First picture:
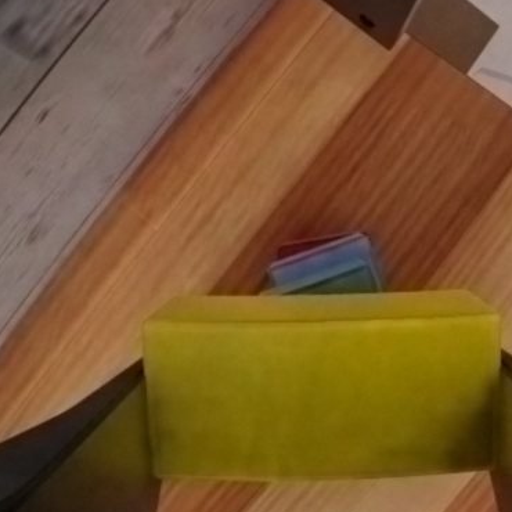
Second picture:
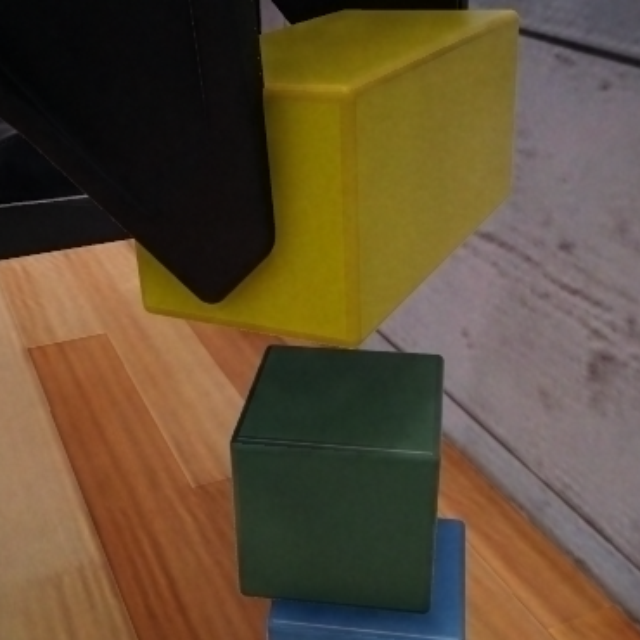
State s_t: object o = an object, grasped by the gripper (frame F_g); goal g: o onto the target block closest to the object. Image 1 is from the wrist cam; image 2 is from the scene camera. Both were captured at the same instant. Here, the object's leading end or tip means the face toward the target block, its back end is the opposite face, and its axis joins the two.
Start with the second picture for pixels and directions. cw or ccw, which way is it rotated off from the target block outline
cw
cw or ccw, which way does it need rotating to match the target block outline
ccw
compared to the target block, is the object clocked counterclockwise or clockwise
clockwise
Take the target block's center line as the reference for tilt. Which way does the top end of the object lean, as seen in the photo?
Left
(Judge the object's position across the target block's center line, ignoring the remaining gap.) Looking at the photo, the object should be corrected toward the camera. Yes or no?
Yes
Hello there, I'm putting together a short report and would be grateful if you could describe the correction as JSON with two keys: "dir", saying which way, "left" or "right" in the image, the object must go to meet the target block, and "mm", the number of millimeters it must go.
{"dir": "left", "mm": 0.8}
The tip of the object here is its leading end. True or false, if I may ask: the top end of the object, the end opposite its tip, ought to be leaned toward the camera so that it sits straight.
True
